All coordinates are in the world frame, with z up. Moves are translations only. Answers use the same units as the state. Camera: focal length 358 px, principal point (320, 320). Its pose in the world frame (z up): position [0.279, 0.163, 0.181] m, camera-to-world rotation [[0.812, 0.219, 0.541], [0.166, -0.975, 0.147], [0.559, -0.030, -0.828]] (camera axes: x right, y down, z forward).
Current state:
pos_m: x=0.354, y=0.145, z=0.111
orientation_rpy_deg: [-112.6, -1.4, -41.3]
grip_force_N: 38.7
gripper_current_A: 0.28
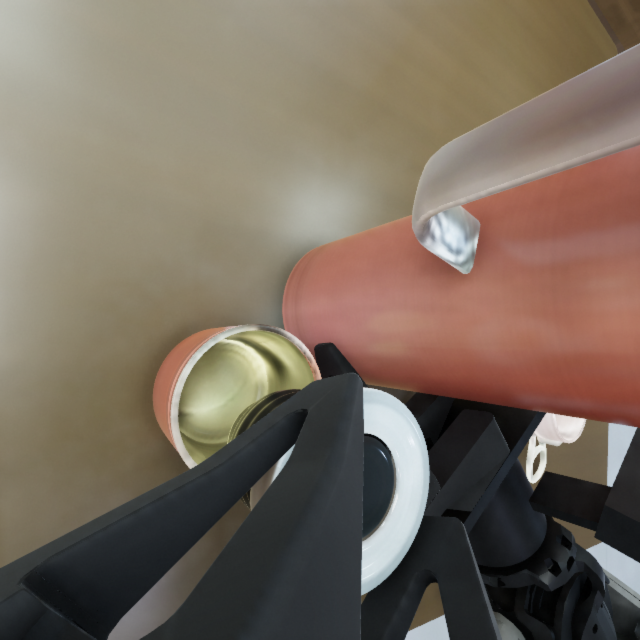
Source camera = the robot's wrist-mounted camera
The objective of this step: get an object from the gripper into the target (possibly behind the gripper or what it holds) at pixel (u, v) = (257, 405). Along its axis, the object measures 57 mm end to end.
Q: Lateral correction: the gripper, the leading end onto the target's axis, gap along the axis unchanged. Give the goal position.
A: x=0.349, y=0.157, z=0.111
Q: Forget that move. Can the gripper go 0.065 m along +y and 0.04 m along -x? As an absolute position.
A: x=0.314, y=0.210, z=0.111
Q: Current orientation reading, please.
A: [-112.6, -1.4, -41.3]
